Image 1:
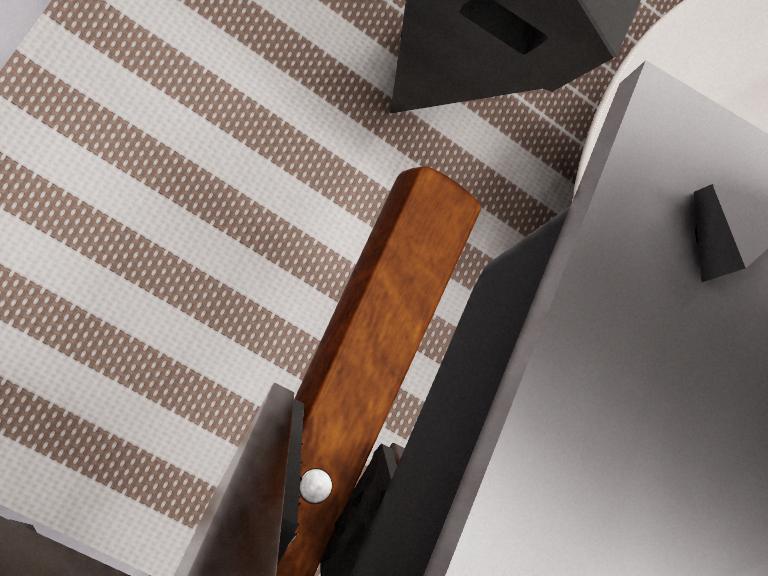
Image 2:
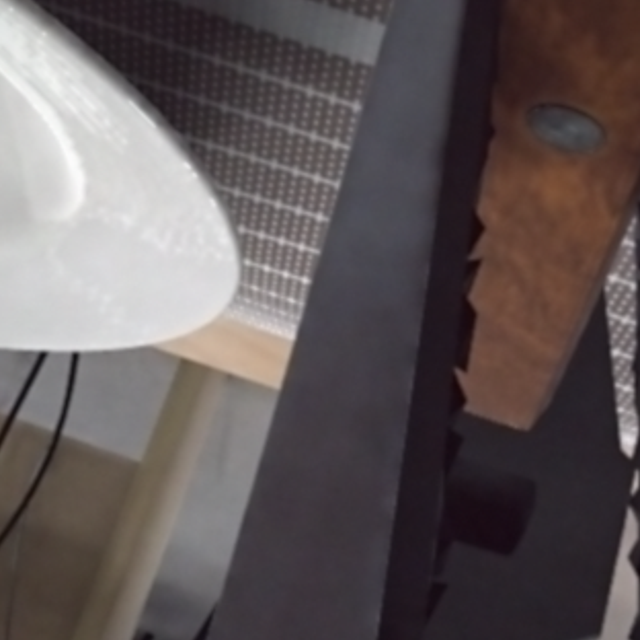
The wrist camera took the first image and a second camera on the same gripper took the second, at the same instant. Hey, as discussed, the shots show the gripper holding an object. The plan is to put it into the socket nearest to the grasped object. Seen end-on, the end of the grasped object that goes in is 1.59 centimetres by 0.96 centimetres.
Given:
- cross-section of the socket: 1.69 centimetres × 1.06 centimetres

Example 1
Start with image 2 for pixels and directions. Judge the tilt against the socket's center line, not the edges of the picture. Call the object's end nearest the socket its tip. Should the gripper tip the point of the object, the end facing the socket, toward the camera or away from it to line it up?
Toward the camera
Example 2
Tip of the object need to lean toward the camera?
Yes
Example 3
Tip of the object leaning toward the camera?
No
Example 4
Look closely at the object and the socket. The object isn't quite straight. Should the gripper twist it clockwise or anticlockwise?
anticlockwise
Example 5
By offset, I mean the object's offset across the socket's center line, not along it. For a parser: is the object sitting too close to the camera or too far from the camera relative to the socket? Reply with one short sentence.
It is too far from the camera.
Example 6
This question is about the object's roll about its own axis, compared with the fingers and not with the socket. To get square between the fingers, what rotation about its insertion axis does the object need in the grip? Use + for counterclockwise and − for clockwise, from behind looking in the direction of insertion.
11°
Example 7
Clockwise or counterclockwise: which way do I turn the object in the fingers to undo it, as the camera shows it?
counterclockwise
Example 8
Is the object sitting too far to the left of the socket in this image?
Yes
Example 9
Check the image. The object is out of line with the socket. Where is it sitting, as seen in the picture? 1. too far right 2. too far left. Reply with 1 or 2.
2
